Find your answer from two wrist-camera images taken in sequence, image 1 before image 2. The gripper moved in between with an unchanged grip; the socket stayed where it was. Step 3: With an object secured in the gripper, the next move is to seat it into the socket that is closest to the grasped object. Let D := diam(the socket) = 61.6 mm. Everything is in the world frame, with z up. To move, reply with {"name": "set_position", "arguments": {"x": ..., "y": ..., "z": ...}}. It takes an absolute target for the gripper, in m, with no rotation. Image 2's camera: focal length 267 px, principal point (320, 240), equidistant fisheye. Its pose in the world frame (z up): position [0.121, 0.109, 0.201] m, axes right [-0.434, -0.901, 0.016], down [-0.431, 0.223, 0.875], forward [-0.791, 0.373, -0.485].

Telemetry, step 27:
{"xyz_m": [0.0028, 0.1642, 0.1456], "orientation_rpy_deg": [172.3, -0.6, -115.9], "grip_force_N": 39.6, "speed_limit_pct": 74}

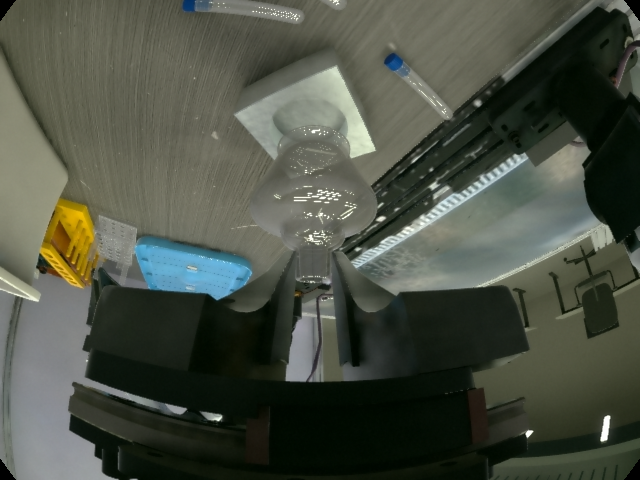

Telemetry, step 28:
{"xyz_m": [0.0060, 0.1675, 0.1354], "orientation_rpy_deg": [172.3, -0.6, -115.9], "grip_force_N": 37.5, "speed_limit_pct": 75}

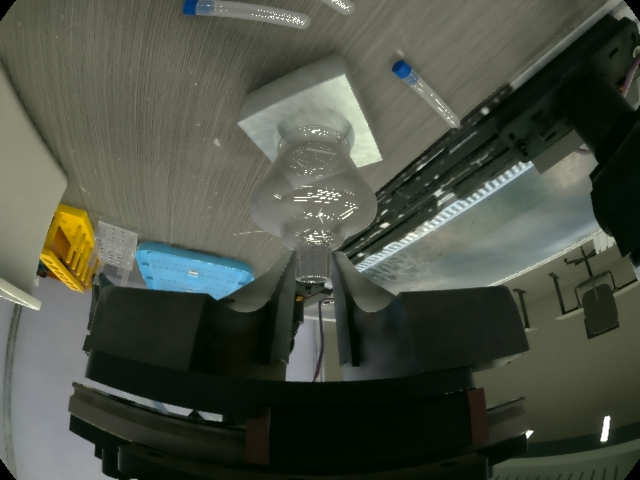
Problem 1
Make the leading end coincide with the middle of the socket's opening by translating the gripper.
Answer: {"name": "set_position", "arguments": {"x": -0.0014, "y": 0.1709, "z": 0.1164}}
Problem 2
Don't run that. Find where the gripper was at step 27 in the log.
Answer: [0.0028, 0.1642, 0.1456]
